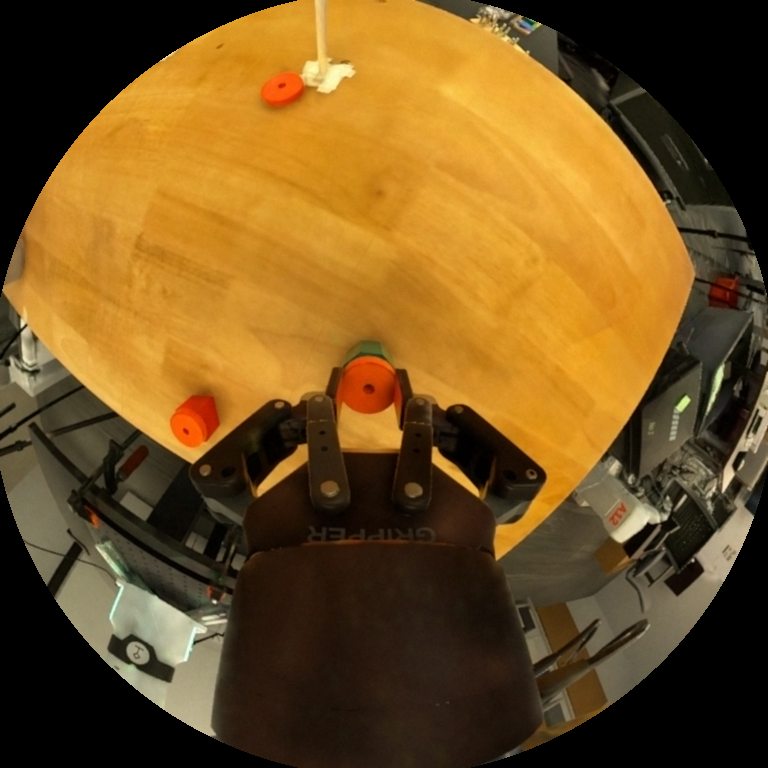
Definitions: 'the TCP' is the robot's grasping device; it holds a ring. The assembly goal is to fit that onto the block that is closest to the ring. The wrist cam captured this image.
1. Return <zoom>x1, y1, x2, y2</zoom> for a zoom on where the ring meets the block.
<zoom>310, 330, 410, 430</zoom>
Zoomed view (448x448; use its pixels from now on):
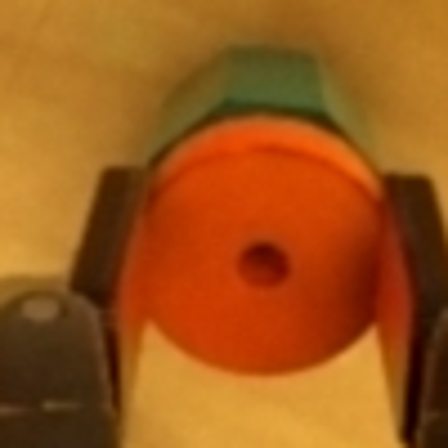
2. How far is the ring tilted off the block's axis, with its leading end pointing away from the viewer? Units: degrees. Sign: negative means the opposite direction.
-5.3
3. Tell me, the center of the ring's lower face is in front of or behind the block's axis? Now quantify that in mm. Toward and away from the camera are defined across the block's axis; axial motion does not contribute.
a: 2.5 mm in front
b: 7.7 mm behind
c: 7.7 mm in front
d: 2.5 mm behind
a
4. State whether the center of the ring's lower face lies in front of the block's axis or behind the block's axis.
in front
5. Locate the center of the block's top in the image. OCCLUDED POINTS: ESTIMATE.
(263, 219)
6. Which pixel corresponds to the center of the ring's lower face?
(264, 235)
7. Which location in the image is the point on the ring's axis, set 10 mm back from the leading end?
(263, 268)
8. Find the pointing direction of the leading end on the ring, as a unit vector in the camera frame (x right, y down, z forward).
[-0.04, -0.47, 0.88]
